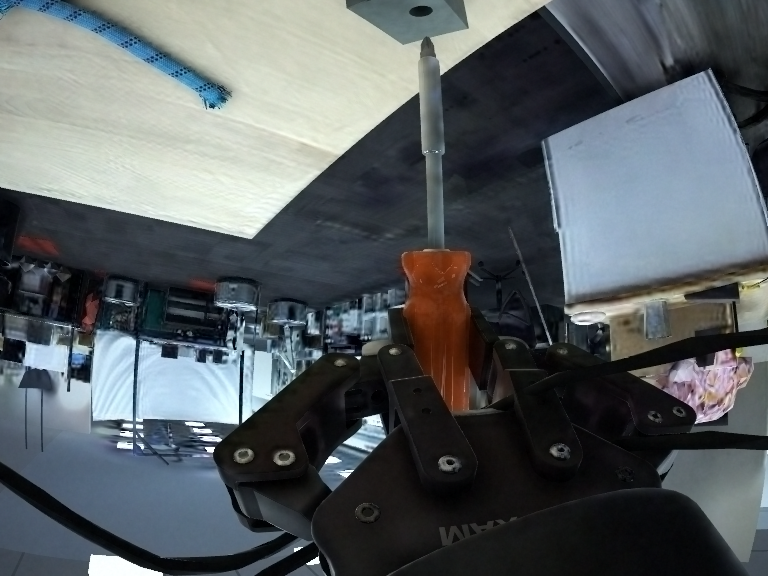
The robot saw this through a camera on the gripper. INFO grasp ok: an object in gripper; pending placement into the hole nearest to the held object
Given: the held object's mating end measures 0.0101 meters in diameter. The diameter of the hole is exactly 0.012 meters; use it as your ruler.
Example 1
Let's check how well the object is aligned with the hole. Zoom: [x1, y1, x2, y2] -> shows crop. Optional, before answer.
[350, 0, 490, 140]
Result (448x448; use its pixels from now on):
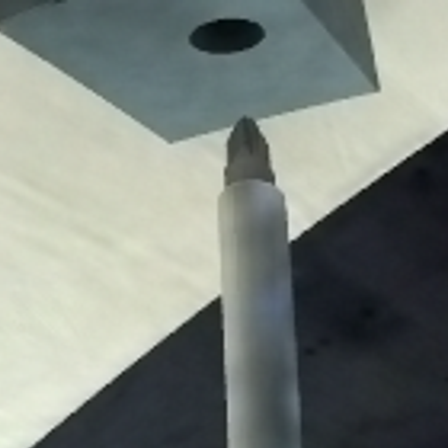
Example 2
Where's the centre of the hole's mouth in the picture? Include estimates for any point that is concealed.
(227, 36)
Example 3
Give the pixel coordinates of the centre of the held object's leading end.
(245, 120)
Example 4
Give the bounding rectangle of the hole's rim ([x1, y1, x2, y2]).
[189, 18, 264, 53]
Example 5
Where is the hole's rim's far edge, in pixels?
(229, 53)
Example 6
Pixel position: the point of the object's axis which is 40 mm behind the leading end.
(260, 351)
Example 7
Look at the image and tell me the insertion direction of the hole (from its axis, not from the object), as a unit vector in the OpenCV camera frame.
[-0.10, -0.98, -0.19]
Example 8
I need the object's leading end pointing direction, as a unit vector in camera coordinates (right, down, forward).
[-0.02, -1.00, -0.07]
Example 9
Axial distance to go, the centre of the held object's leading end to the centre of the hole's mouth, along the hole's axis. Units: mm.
19.0 mm
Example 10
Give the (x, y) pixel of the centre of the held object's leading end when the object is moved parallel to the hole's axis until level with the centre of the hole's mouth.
(230, 19)
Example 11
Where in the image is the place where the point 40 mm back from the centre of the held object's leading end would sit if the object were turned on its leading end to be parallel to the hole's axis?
(277, 362)
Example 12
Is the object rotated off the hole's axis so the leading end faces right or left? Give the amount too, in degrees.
Right, 3 deg
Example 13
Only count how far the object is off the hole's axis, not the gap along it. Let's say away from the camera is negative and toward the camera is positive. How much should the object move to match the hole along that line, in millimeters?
-5.5 mm
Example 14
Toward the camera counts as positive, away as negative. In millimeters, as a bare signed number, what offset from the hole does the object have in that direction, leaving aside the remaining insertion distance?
5.5
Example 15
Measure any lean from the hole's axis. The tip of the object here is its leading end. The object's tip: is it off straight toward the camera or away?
Away, by 8°.
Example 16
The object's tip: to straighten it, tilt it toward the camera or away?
Toward, by 8°.
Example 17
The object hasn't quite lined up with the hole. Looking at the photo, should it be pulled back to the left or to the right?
It should be pulled back to the left.
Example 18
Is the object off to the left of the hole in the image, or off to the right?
It's off to the right.
